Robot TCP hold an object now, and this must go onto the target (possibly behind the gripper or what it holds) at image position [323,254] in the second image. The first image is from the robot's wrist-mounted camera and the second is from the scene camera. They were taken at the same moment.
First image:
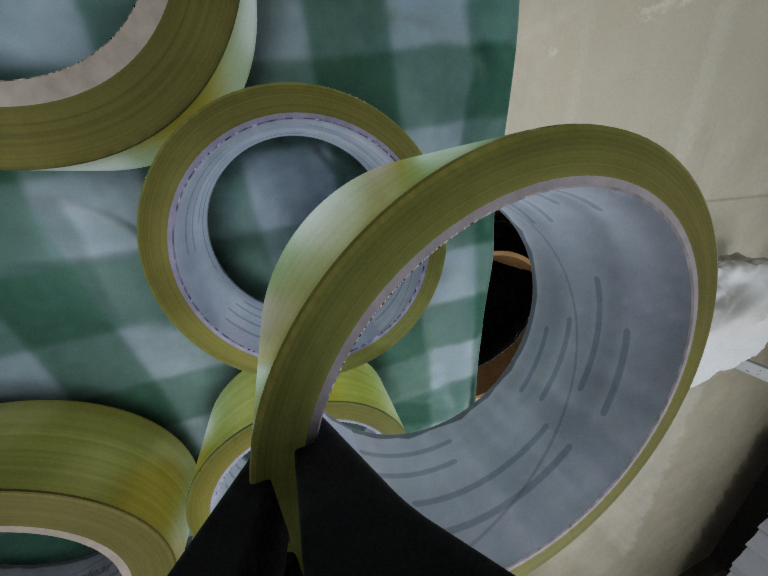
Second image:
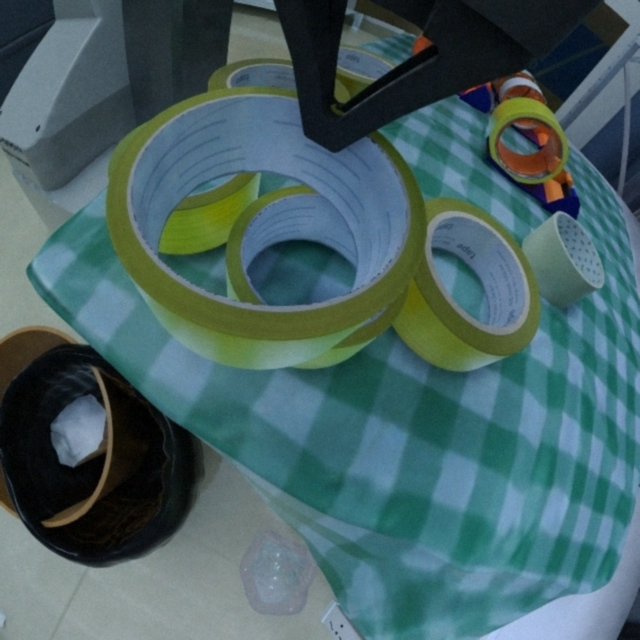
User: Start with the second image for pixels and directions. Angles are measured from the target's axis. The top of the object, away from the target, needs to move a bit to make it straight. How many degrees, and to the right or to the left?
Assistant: 2.2° to the left
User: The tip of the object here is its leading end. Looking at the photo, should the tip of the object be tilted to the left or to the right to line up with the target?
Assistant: To the right.
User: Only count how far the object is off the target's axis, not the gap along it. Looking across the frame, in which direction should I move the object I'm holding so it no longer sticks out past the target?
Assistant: To the right.
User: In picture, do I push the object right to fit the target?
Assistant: Yes
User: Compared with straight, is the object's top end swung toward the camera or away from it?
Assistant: The top end is swung toward the camera.
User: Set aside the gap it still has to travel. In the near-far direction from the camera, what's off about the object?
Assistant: It's too near the camera.
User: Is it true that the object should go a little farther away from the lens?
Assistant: Yes
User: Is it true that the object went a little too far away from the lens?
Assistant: No
